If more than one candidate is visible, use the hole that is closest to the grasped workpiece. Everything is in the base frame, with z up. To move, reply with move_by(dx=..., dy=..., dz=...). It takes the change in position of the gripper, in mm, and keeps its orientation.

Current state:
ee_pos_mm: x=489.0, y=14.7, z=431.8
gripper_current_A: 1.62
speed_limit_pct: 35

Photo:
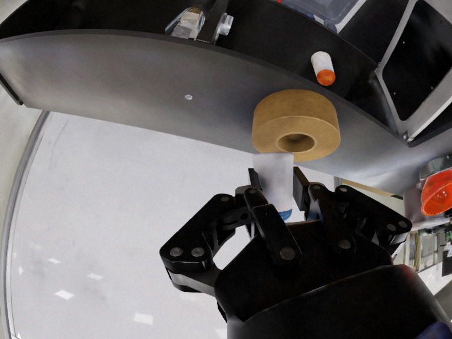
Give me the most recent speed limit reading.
35%
